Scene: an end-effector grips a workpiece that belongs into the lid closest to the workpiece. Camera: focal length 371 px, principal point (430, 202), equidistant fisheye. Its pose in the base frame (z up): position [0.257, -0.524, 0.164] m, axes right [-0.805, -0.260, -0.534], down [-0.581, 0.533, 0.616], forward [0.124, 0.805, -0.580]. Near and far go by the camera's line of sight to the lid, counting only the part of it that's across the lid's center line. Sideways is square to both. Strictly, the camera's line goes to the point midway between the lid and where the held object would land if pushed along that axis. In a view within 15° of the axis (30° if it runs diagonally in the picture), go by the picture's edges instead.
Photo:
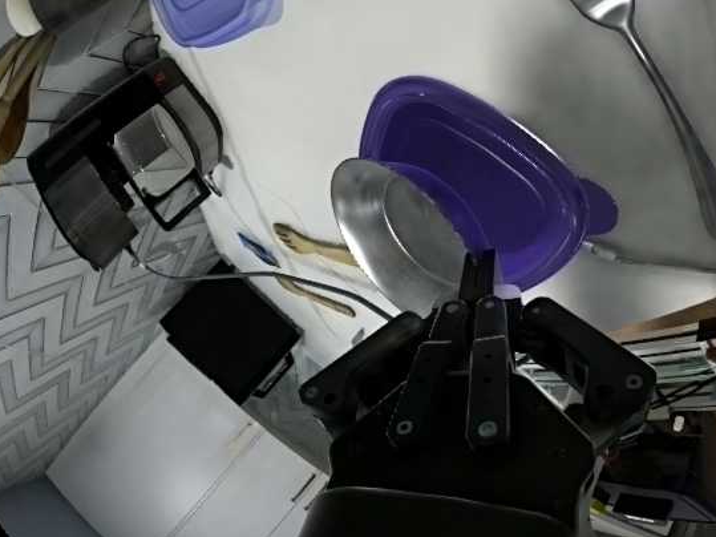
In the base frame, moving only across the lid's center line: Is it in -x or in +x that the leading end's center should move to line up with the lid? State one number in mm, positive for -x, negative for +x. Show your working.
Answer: Move right ≈ 0.5 mm, along [-1.00, 0.09, 0.00]
Move away from the camera ≈ 6.4 mm, along [0.09, 1.00, 0.00]
x: 0.5 × -1.0 + 6.4 × 0.09 = 0.1 mm
Final answer: -0.1
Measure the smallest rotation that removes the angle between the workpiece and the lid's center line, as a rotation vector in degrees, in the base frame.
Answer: [-1, -11, 0]
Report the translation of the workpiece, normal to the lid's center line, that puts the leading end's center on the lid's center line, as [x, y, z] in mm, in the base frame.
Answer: [0.1, 6.4, 0.0]
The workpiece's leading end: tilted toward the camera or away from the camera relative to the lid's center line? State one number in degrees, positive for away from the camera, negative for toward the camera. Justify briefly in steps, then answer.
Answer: Leading end at (431, 232)
30 mm back along its center line: (398, 258)
If it were straight, that would be at (405, 265)
The difference has a component of 0.0 px away from the camera
At about 0.72 px/mm, that's 0.0 / 0.72 = 0.0 mm
Its tail end leans asin(0.0 / 30) = 0° that way
Final answer: 0
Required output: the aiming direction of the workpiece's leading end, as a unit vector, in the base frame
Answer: [-0.19, 0.02, -0.98]
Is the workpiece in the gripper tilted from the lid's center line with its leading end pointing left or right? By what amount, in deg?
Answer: Right, 11°
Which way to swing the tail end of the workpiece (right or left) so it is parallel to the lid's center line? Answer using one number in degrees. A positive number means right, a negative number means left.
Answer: 11
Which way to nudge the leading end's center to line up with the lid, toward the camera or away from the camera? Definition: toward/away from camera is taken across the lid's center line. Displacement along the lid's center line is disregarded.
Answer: Away
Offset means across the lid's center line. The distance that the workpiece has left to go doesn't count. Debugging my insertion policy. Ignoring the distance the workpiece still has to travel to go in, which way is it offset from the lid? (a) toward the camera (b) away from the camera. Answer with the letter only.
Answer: a
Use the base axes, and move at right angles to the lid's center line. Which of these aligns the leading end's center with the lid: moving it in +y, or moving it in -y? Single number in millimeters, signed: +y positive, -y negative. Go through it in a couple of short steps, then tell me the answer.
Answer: Move right ≈ 0.5 mm, along [-1.00, 0.09, 0.00]
Move away from the camera ≈ 6.4 mm, along [0.09, 1.00, 0.00]
y: 0.5 × 0.09 + 6.4 × 1.0 = 6.4 mm
Final answer: 6.4
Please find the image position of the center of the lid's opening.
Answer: (449, 211)
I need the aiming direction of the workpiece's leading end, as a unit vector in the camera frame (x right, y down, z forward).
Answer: [0.67, -0.49, 0.56]
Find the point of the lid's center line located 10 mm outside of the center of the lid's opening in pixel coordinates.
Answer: (441, 220)
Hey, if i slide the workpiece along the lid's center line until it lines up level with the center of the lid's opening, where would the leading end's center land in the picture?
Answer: (452, 206)
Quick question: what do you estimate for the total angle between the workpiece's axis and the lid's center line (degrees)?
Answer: 11°
